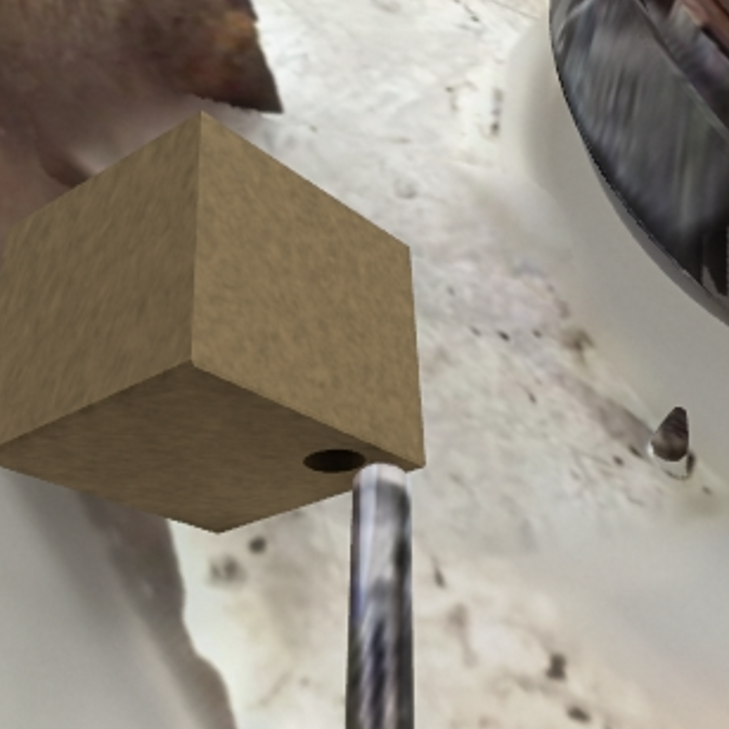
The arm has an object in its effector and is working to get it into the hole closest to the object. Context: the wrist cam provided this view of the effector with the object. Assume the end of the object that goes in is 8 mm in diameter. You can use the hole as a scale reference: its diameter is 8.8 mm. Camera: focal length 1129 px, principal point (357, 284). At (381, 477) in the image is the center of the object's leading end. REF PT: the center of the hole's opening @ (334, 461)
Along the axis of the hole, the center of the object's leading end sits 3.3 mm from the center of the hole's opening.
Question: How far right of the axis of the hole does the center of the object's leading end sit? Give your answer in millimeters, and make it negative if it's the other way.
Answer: +6

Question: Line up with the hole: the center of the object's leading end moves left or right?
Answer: Left

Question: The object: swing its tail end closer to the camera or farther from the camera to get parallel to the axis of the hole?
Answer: Farther

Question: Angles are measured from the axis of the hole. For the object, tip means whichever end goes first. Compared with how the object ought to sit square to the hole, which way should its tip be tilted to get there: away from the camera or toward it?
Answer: Toward it

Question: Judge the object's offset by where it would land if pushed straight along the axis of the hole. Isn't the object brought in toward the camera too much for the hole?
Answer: Yes

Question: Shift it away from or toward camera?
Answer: Away
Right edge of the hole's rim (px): (366, 459)
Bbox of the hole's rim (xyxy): [303, 449, 366, 472]
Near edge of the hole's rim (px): (333, 449)
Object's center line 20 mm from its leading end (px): (380, 604)
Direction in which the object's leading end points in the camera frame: [0.02, -0.66, 0.75]
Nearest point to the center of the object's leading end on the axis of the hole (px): (335, 483)
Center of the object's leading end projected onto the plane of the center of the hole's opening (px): (380, 455)
